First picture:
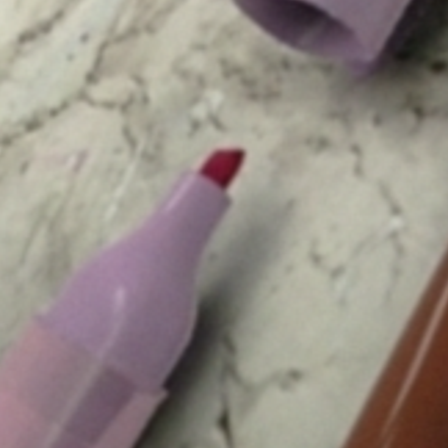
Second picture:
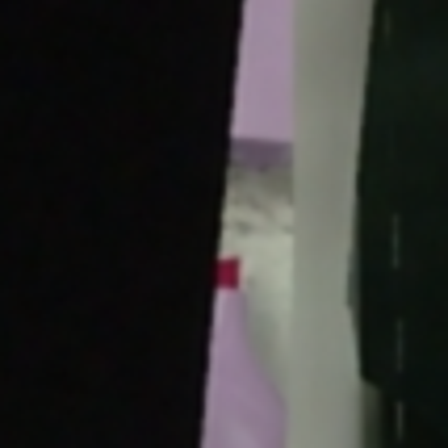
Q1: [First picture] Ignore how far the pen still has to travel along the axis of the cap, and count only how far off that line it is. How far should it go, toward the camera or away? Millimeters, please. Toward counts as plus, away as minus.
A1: +4.7 mm

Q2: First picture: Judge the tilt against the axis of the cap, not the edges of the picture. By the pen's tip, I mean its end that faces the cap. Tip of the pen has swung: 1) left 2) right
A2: 2

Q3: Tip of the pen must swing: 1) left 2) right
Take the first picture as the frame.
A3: 1
